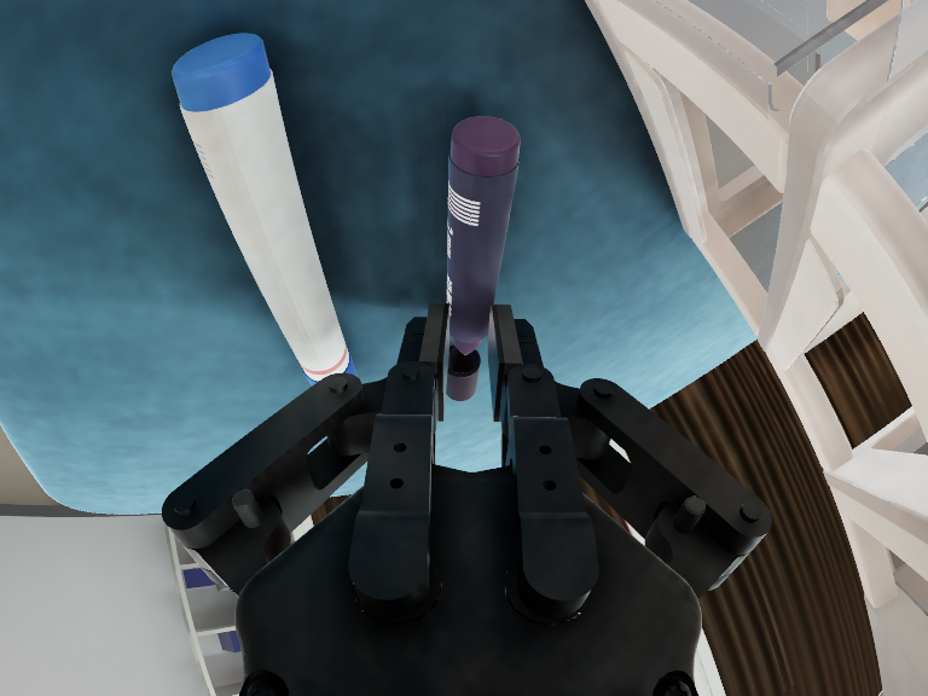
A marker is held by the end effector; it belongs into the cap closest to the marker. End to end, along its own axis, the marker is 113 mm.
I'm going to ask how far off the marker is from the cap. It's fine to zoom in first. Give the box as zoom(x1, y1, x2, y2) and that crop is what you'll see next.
zoom(410, 290, 540, 420)
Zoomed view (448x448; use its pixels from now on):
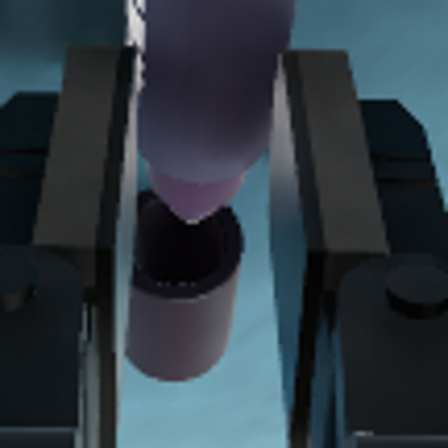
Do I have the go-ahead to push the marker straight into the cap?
Yes. It's lined up and straight, so guide it straight in.
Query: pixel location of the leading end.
(191,218)
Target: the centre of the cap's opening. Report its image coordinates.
(177,240)
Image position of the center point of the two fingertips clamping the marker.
(204,163)
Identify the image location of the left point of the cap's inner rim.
(129,237)
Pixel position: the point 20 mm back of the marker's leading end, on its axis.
(198,142)
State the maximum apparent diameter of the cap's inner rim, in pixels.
95
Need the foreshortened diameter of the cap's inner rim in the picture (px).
85
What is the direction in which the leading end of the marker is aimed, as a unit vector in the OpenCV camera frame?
[-0.04, 0.45, 0.89]
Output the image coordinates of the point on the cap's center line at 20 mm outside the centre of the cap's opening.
(180,168)
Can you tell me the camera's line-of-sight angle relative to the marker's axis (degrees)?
26.0
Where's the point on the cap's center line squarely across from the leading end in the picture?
(178,214)
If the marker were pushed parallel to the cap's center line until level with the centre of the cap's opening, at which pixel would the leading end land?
(189,243)
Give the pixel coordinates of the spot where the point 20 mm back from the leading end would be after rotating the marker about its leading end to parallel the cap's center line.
(195,140)
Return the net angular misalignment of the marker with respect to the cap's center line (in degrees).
1.0
